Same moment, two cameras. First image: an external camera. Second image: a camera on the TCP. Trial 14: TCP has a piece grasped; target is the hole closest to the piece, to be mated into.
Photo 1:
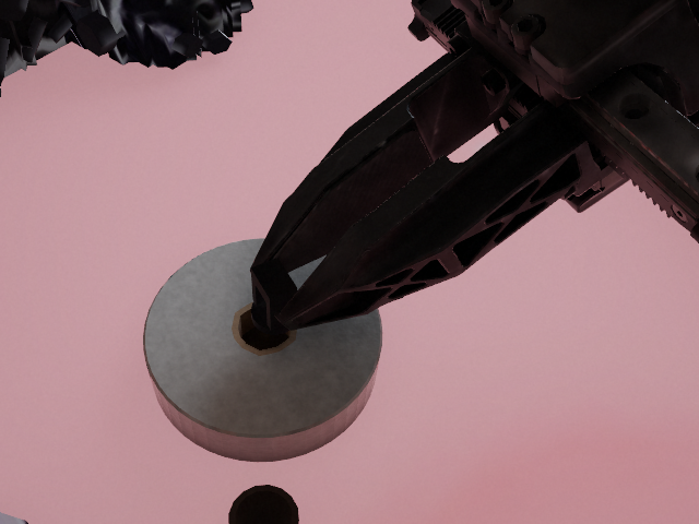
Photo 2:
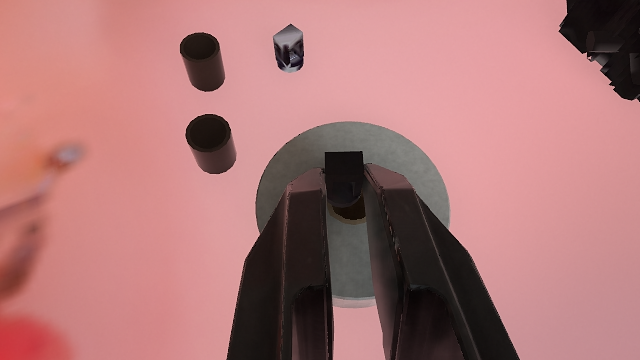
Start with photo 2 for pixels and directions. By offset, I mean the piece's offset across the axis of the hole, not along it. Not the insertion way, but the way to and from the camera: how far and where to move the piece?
1.8 mm farther from the camera
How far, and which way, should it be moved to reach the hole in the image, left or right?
3.8 mm right
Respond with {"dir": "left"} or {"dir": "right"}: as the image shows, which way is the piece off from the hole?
{"dir": "left"}
